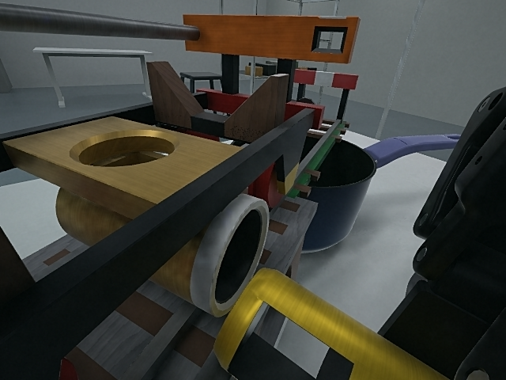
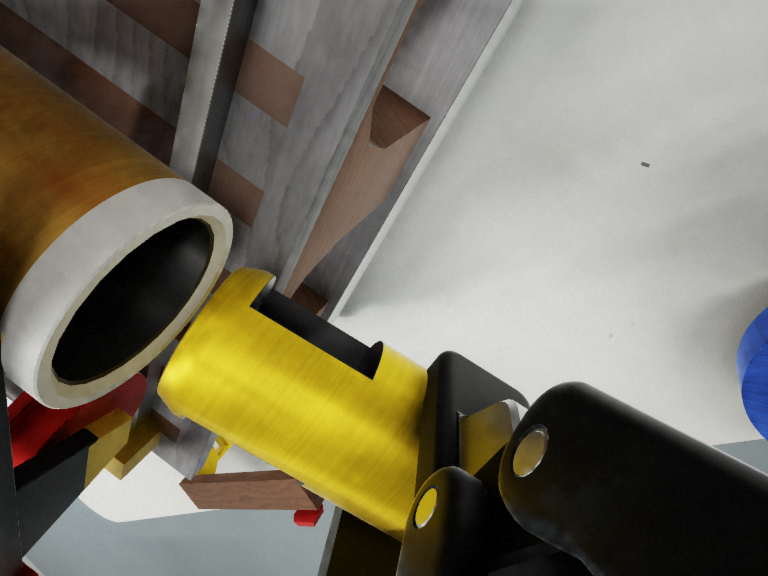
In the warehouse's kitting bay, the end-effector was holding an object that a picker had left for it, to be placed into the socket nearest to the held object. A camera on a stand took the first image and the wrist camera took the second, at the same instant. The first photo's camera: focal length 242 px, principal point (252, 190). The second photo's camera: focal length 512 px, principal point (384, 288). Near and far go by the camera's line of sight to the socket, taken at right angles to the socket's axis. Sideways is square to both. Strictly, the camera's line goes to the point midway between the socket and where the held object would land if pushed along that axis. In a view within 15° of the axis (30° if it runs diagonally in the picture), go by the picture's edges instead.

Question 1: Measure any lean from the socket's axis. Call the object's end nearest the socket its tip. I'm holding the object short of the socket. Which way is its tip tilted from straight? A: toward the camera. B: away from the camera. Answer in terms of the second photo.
A
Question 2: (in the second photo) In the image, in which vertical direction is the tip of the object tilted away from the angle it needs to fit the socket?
Down
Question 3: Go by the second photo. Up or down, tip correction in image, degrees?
Up 6°
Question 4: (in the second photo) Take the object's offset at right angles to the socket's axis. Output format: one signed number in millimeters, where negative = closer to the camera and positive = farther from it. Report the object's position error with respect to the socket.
15.0
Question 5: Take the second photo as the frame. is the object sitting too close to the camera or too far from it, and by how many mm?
too far from the camera, 15.0 mm
